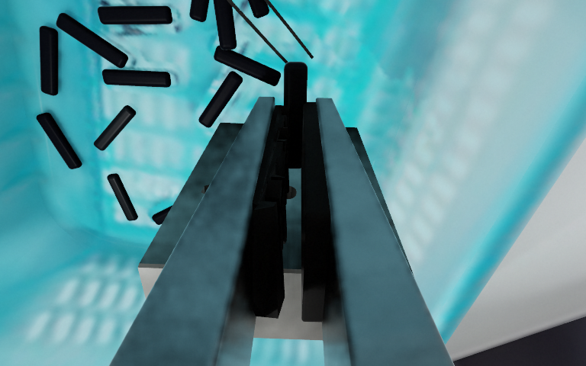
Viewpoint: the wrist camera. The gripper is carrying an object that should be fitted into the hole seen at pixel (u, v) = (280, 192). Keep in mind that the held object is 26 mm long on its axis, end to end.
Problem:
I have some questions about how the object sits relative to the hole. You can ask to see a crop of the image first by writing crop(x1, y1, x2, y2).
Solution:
crop(210, 30, 460, 280)
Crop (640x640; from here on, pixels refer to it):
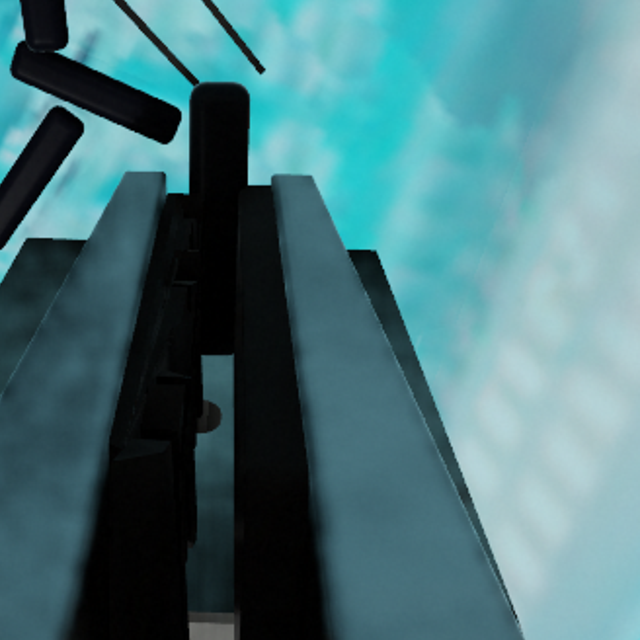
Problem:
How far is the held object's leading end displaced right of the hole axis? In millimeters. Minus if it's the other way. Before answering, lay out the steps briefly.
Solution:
Leading end at [214, 352], hole at [181, 415]
Gap along the axis ≈ 11.9 mm
Pushed straight in, it lands at [211, 450]
Its miss has a component of 30.9 px right
Scale that way ≈ 9.04 px/mm
Offset = 30.9 / 9.04 = 3.4 mm
Final answer: +3.4
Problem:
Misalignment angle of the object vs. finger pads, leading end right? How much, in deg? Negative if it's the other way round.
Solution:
0
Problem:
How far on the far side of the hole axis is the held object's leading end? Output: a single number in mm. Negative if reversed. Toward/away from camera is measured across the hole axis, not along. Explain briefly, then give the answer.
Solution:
Leading end at [214, 352], hole at [181, 415]
Gap along the axis ≈ 11.9 mm
Pushed straight in, it lands at [211, 450]
Its miss has a component of 34.7 px toward the camera
Scale that way ≈ 4.86 px/mm
Offset = 34.7 / 4.86 = 7.1 mm
Final answer: -7.1
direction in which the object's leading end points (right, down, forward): [-0.02, 0.86, 0.50]
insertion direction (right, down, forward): [-0.03, 0.87, 0.50]
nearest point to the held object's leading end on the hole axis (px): [182, 321]
